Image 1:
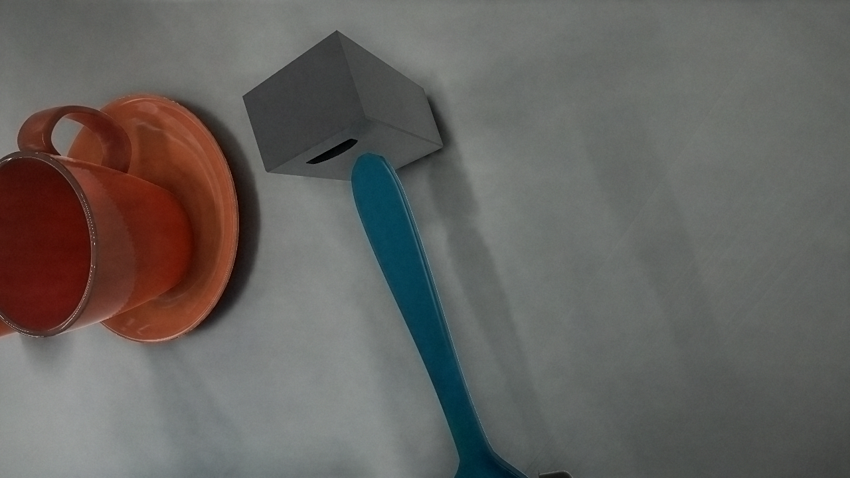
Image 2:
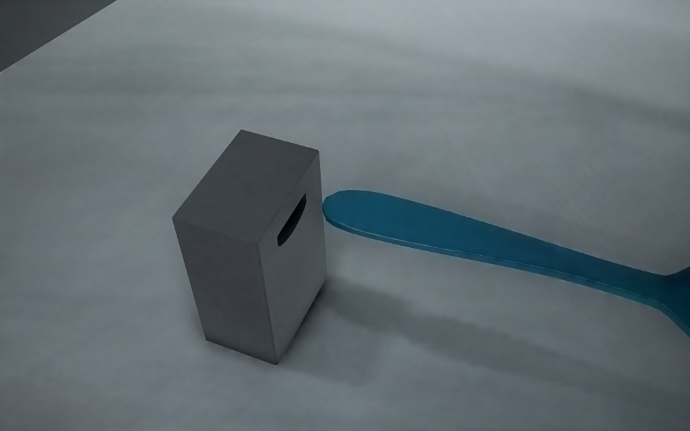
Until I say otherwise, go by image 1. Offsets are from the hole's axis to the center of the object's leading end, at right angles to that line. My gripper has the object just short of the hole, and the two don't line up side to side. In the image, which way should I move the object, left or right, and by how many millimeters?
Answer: Left, 6.6 mm
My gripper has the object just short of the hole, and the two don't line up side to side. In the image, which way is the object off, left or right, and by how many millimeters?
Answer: Right, 6.6 mm
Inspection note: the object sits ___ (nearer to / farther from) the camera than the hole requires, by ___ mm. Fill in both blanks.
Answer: Nearer to, 3.9 mm
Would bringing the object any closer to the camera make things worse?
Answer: Yes
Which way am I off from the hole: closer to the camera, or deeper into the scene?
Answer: Closer to the camera.
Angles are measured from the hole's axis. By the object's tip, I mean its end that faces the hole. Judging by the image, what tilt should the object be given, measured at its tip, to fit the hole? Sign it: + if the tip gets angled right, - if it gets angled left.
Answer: 3°
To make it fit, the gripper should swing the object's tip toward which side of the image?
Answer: Right
